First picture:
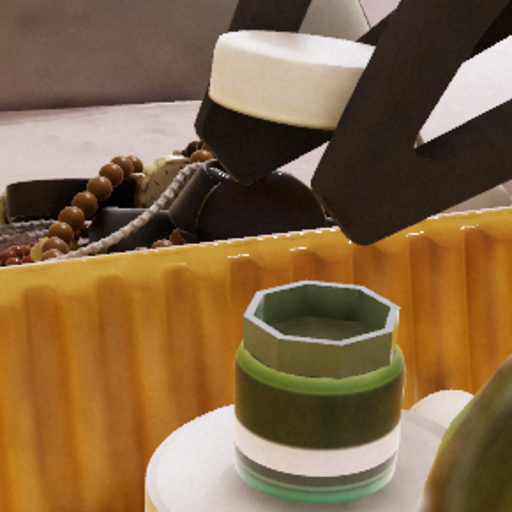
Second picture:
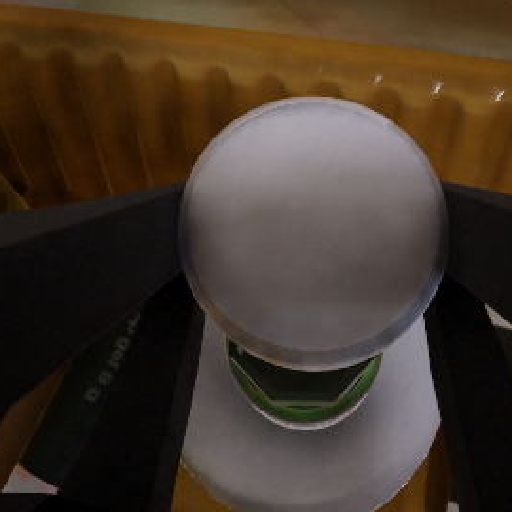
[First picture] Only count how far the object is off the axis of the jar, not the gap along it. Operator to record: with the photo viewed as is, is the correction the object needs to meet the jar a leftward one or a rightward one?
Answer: Rightward

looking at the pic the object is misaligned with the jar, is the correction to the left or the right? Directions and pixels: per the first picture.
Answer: to the right

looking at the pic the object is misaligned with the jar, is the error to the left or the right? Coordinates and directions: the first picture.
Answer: to the left

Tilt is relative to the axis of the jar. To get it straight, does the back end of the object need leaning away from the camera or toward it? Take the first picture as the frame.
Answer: Toward the camera

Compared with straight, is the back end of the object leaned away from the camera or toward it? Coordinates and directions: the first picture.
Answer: Away from the camera

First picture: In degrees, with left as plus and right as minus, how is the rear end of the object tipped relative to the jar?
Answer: -5.4°
